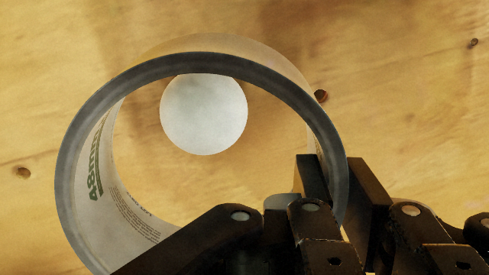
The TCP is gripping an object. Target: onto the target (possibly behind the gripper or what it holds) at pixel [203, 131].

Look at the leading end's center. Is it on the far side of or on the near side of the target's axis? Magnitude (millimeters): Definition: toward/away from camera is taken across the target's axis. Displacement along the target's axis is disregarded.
Far side, 0.4 mm
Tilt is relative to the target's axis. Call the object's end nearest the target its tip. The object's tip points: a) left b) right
b
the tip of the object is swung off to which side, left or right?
right
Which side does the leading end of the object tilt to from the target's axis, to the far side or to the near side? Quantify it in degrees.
Far side, 10 degrees
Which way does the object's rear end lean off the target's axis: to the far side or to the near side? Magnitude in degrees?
Near side, 10 degrees
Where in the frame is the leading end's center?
(208, 143)
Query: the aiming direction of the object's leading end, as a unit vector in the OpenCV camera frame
[0.00, -0.31, 0.95]
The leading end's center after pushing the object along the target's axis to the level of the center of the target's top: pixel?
(208, 132)
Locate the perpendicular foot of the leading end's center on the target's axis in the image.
(203, 142)
